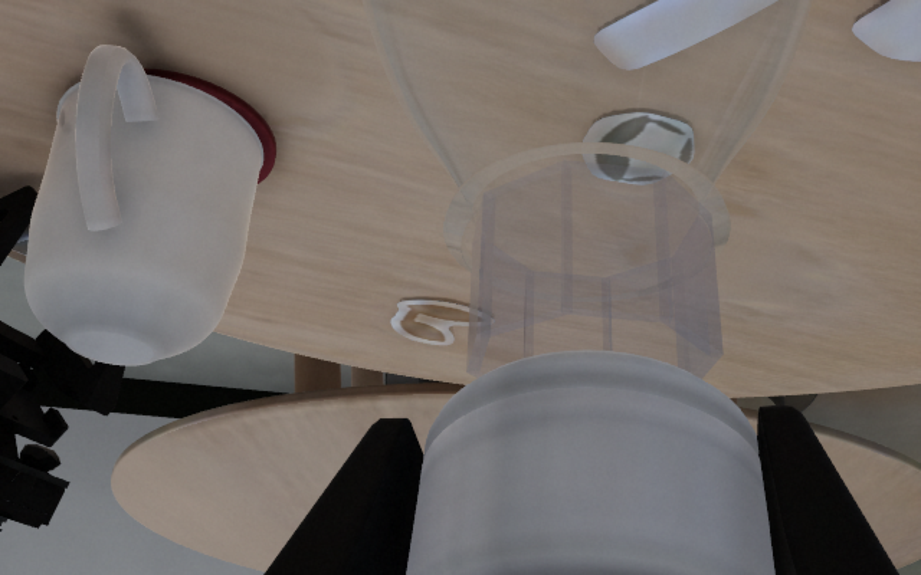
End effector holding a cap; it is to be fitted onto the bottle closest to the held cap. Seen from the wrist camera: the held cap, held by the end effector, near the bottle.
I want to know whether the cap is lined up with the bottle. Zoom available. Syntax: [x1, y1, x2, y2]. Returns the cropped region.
[280, 115, 740, 575]
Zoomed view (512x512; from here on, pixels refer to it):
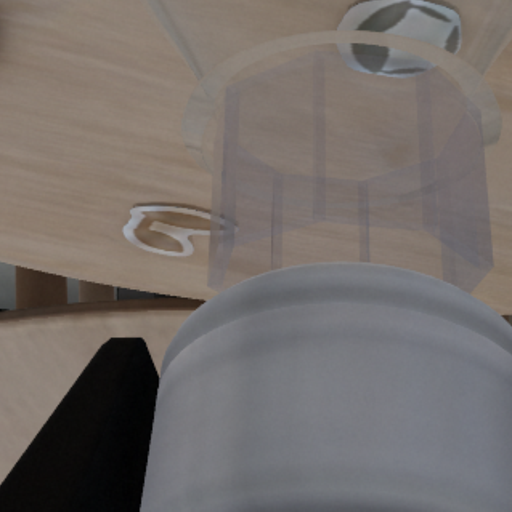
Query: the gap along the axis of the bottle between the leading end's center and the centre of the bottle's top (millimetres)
9.1
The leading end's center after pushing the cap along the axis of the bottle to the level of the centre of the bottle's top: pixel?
(343, 269)
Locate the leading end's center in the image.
(344, 363)
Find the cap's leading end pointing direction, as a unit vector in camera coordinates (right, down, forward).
[0.09, -0.73, 0.68]
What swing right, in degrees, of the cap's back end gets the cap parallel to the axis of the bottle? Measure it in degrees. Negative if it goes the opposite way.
1
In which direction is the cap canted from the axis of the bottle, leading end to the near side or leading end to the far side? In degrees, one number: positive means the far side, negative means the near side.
16
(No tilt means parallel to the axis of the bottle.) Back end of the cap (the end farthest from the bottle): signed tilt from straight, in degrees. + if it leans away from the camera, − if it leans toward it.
-16°
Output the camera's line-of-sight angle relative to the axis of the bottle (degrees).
67
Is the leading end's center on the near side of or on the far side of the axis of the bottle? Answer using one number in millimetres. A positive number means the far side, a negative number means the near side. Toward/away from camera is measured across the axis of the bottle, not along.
-1.8
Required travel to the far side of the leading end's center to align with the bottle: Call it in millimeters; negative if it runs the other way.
1.8
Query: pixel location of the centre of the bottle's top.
(344, 277)
